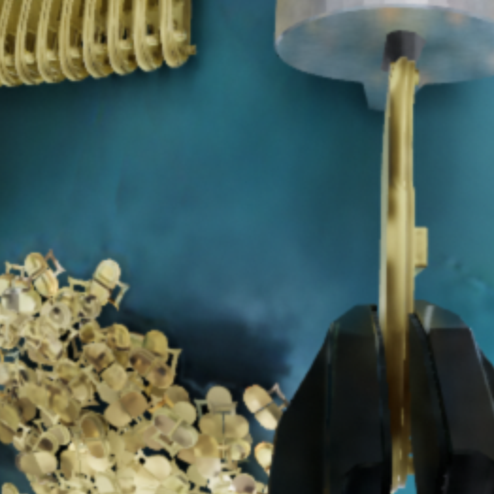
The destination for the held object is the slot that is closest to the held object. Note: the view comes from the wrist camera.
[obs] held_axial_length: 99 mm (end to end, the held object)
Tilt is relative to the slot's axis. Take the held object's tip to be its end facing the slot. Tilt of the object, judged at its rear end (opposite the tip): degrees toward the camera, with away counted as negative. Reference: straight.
13.1°

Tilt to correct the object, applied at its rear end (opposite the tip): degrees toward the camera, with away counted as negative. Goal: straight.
-13.1°

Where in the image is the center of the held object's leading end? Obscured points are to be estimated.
[401, 68]

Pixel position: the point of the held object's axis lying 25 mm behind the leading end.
[401, 162]

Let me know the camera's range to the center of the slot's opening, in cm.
12.8 cm

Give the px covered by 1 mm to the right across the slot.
4.1

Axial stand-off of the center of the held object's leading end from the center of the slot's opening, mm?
3.9 mm

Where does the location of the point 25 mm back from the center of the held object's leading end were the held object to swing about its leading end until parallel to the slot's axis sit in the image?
[400, 167]

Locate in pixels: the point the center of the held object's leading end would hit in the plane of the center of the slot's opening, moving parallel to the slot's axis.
[401, 54]
